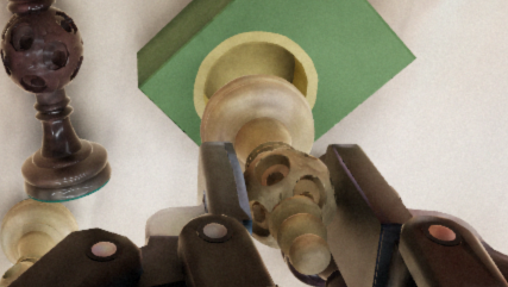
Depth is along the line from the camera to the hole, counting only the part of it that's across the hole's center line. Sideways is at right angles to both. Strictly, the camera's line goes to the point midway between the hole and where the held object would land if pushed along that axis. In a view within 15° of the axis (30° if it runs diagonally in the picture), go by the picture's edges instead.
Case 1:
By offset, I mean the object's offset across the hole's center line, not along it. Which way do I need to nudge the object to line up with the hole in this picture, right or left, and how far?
Right, 3.8 mm
